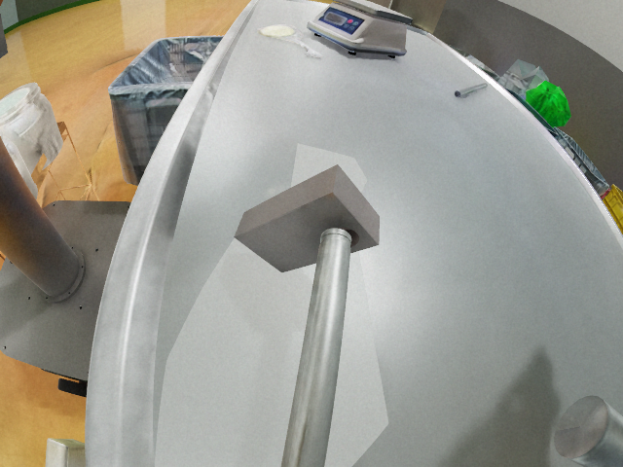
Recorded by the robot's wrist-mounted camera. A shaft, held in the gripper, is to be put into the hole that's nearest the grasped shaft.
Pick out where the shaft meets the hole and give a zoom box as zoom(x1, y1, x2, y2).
zoom(240, 160, 430, 350)
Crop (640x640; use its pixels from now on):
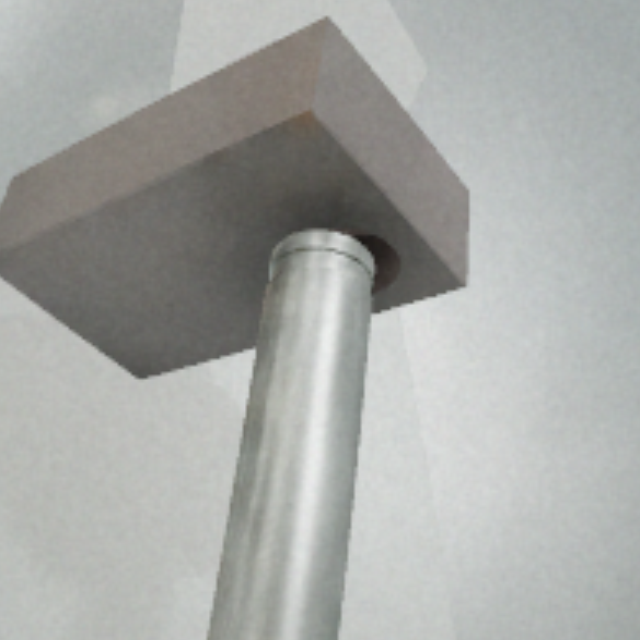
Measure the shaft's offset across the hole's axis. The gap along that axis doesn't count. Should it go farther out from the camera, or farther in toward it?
Farther out from the camera, 10 mm.
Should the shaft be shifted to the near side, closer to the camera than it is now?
No
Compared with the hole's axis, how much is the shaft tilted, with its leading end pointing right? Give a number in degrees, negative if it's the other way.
-1
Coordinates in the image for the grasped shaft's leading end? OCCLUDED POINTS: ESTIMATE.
[323, 259]
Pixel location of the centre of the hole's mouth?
[346, 263]
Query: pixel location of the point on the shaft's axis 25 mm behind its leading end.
[309, 374]
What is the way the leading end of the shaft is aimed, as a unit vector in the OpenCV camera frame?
[0.15, -0.78, 0.61]
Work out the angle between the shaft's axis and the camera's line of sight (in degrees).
52
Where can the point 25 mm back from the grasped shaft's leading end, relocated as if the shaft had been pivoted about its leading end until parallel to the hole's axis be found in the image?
[306, 374]
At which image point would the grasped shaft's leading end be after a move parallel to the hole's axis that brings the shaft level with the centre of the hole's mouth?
[327, 229]
